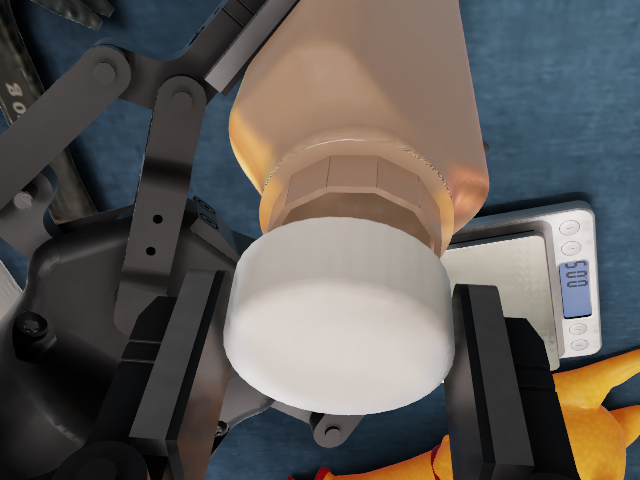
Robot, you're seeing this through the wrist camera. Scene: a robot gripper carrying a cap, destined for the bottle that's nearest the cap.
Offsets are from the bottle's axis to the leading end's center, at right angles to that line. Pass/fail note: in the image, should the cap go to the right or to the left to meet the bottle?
To the right

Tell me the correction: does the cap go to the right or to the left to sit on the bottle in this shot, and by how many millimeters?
To the right, 2 millimeters

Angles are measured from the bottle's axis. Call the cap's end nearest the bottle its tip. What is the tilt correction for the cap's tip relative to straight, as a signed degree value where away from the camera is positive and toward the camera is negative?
+7°

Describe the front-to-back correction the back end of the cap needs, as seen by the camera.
Leaning toward the camera

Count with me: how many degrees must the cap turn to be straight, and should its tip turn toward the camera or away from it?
7 degrees, away from the camera.
